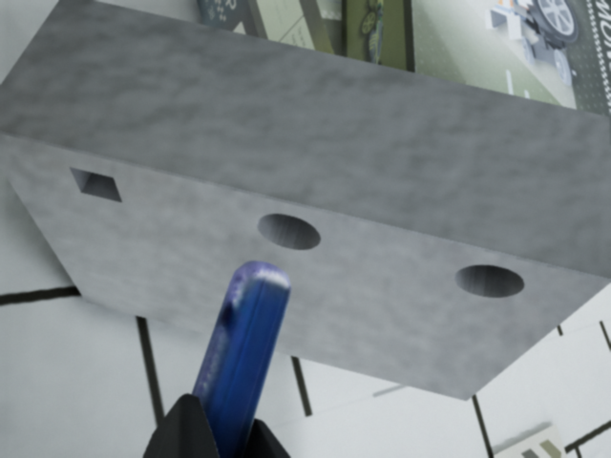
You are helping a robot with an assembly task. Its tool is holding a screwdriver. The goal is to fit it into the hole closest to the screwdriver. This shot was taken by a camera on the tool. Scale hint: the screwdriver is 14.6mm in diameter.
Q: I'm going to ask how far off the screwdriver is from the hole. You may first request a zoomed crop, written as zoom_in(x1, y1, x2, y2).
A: zoom_in(130, 108, 480, 458)
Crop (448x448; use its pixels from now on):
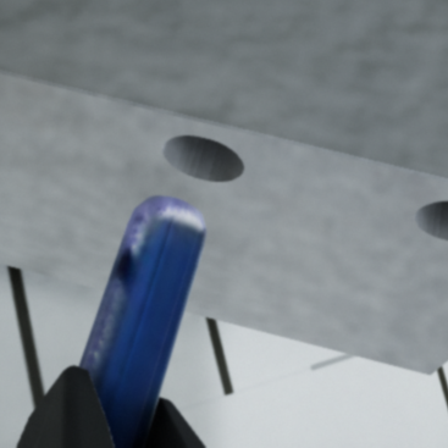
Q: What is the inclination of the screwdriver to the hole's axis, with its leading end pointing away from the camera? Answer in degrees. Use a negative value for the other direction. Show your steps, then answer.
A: Leading end at (176, 203)
30 mm back along its center line: (125, 362)
If it were straight, that would be at (127, 359)
The difference has a component of 4.0 px away from the camera
At about 1.45 px/mm, that's 4.0 / 1.45 = 2.8 mm
Its tail end leans asin(2.8 / 30) = 5° that way, so its leading end points towards the camera
So: -5
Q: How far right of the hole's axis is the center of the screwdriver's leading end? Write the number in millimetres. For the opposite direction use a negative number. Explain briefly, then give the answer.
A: Leading end at (176, 203), hole at (203, 159)
Gap along the axis ≈ 10.5 mm
Pushed straight in, it lands at (190, 156)
Its miss has a component of 12.8 px left
Scale that way ≈ 5.19 px/mm
Offset = 12.8 / 5.19 = 2.5 mm
So: -2.5
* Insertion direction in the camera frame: [0.24, -0.83, 0.50]
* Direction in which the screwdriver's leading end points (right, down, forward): [0.26, -0.87, 0.42]
